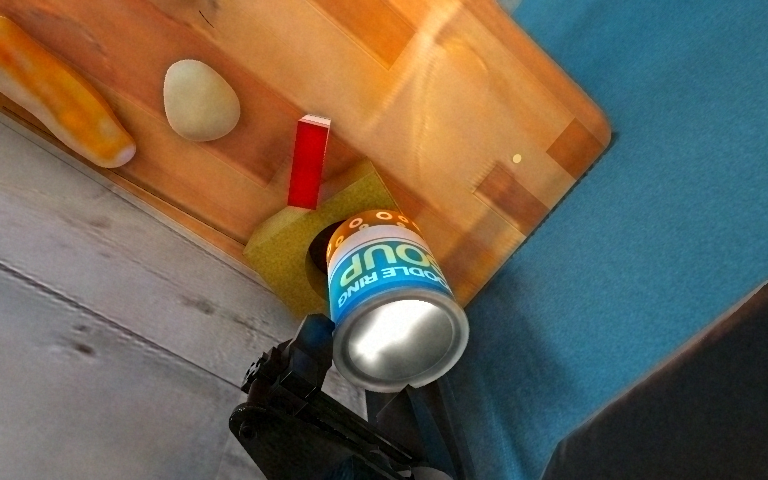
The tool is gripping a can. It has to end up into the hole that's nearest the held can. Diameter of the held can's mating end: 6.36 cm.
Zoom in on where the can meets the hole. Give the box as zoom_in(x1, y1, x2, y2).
zoom_in(220, 110, 520, 410)
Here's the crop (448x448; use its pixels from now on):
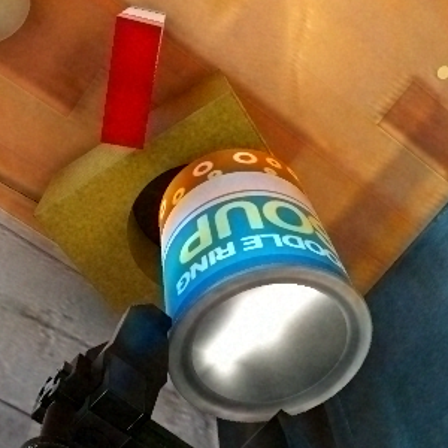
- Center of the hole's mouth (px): [201, 232]
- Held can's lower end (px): [233, 215]
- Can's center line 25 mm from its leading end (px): [243, 248]
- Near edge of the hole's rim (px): [186, 163]
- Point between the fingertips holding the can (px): [197, 389]
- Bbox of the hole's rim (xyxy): [127, 162, 273, 295]
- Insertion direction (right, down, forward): [-0.13, -0.36, 0.92]
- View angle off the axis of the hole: 25°
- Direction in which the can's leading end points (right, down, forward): [-0.16, -0.49, 0.85]
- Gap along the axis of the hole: 7.9 mm
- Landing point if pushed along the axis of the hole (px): [231, 208]
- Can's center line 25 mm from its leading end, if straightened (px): [240, 240]
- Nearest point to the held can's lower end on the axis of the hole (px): [202, 239]
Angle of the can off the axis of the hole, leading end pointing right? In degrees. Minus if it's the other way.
-1
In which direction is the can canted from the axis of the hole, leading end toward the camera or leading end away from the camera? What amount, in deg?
9° toward
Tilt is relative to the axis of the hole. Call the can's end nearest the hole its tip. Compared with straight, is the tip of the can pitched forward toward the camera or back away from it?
The tip is pitched forward toward the camera.
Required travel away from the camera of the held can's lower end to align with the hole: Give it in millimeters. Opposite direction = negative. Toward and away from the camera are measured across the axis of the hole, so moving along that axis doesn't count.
8.3
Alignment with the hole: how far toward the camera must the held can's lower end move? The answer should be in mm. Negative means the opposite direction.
-8.3
